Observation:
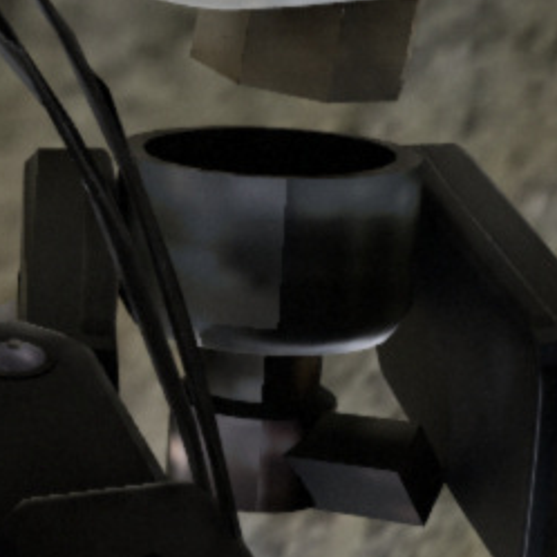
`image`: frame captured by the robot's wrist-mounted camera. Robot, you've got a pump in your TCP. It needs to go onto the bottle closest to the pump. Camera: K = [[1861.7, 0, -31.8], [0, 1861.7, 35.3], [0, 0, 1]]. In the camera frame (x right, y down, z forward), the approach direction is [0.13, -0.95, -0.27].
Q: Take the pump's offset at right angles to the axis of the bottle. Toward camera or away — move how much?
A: 12 mm away from the camera.

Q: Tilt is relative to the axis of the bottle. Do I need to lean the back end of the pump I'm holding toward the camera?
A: No.

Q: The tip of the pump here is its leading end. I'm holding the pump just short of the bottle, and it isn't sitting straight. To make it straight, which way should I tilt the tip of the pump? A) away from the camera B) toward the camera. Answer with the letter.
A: B

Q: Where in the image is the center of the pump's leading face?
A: (269, 144)

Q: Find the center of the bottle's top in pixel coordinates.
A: (299, 68)

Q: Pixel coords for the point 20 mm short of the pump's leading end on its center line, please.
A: (254, 370)

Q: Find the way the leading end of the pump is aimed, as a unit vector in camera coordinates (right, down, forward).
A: [0.04, -0.99, -0.16]

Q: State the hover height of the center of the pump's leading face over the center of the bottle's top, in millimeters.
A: 4

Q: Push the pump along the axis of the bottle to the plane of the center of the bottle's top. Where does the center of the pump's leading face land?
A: (277, 100)

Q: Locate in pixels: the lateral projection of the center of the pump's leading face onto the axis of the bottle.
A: (291, 109)
